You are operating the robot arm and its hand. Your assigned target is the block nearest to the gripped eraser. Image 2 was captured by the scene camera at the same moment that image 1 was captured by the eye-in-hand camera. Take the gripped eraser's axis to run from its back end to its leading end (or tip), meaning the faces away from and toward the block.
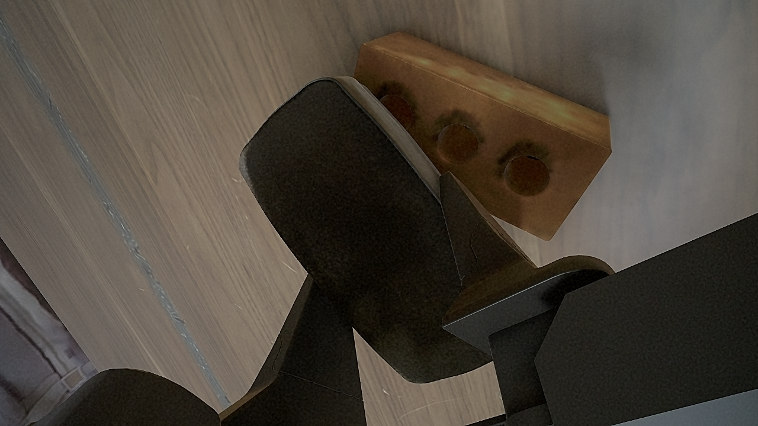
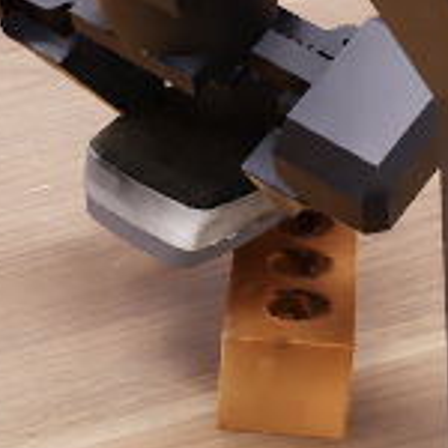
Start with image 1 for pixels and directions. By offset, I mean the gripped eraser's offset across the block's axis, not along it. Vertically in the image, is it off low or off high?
Low

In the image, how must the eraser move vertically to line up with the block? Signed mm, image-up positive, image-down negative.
+26.2 mm

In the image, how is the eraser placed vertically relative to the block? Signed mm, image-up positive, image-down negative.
-26.2 mm

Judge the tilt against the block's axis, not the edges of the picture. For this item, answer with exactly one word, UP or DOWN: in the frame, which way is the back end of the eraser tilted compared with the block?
UP

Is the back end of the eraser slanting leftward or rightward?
It slants rightward.

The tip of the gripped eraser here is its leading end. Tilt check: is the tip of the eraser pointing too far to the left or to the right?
left

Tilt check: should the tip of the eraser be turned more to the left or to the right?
right

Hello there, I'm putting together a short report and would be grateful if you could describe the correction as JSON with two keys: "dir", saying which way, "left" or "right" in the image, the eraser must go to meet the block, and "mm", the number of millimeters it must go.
{"dir": "right", "mm": 16.0}

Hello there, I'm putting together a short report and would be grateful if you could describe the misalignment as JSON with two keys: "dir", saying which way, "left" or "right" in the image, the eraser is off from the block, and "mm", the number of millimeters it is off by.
{"dir": "left", "mm": 16.0}

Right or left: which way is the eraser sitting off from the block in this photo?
left
